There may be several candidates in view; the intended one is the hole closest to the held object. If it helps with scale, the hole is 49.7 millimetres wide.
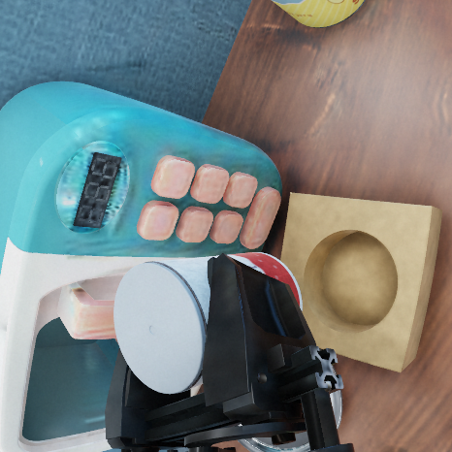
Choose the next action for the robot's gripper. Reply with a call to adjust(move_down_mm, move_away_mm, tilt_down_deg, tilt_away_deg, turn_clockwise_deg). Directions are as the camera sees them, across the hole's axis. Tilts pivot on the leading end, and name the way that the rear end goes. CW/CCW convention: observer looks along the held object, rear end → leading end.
adjust(-1.2, -27.0, -4, 2, 0)
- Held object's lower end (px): (259,301)
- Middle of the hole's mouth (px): (348,282)
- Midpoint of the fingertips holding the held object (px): (191,300)
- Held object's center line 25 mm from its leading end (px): (221,312)
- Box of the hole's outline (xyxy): [303, 229, 397, 333]
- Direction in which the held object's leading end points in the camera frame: [0.65, 0.10, 0.75]
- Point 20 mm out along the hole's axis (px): (329,285)
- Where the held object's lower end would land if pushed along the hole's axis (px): (301,294)
